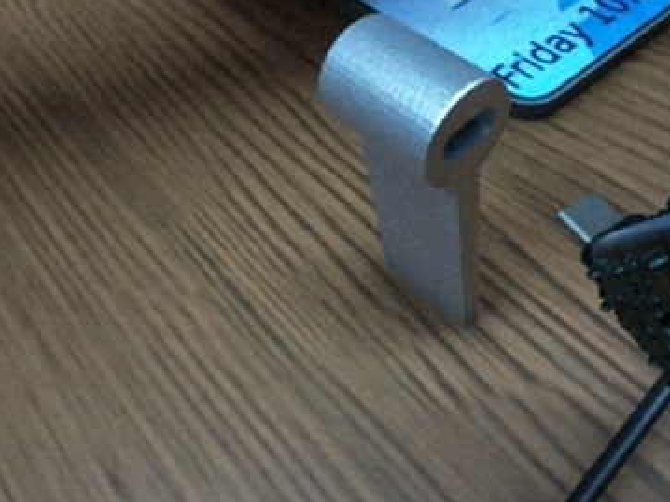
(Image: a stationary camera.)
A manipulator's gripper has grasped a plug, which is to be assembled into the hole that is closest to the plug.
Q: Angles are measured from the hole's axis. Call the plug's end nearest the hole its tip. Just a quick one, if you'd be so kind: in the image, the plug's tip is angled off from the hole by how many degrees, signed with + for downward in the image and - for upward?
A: -8°

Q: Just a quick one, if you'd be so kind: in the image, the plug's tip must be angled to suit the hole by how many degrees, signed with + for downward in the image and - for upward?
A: +8°

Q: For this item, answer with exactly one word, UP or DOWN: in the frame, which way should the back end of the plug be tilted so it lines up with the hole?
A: UP

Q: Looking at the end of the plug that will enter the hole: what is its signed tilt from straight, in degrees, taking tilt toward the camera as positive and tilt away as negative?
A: -7°

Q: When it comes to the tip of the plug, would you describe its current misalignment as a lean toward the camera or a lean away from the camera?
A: Away
